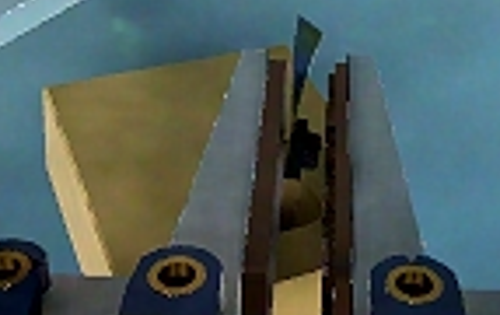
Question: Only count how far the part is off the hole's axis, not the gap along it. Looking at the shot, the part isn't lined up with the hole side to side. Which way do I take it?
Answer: Left
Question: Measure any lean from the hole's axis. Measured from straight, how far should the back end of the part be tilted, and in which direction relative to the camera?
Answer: 3.1°, toward the camera
